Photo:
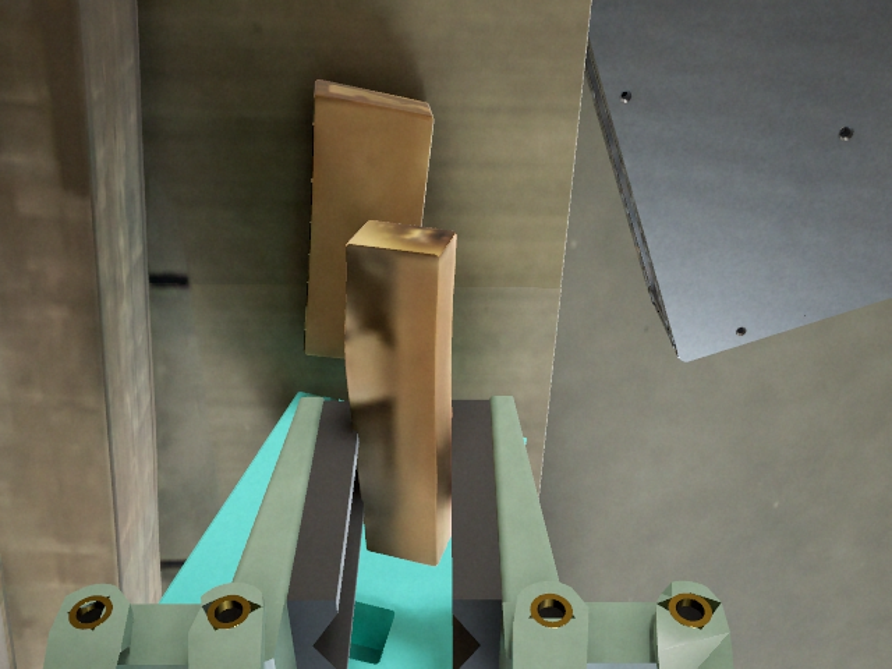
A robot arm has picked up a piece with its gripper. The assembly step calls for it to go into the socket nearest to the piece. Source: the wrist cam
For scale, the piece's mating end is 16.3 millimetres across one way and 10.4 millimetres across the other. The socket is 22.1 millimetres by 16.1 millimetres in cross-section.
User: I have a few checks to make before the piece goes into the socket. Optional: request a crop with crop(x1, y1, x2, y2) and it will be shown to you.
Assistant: crop(250, 219, 700, 669)
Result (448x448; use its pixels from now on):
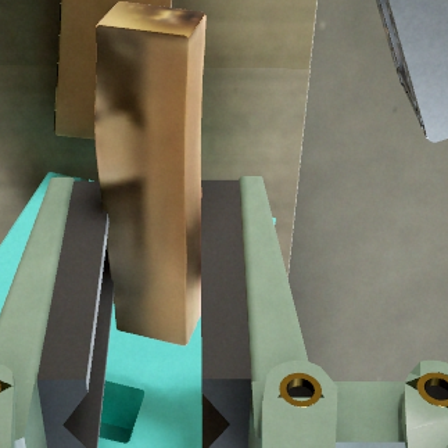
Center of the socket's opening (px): (90, 404)
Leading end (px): (159, 323)
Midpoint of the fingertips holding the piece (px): (157, 228)
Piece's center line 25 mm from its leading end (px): (155, 231)
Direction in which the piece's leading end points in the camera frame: [0.01, 0.84, 0.54]
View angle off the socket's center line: 42 deg
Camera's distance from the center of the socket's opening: 21.4 cm
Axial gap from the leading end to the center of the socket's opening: 25 mm
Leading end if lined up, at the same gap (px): (94, 320)
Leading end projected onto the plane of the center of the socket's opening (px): (151, 407)
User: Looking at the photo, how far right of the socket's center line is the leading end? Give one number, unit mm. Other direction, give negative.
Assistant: +14
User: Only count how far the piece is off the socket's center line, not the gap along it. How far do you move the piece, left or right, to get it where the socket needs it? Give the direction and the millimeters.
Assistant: 14 mm left
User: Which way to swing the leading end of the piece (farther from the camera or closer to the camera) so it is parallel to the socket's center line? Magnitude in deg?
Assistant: 3 deg closer
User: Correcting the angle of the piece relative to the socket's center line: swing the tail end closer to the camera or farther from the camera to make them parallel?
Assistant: Farther
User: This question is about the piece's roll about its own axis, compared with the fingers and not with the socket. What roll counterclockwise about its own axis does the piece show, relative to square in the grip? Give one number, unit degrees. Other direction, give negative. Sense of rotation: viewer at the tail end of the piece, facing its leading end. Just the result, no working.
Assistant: -20
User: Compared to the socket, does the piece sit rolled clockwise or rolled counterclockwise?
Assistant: Clockwise
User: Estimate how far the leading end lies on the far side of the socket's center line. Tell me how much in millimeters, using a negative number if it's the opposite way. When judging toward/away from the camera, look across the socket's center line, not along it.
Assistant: 0
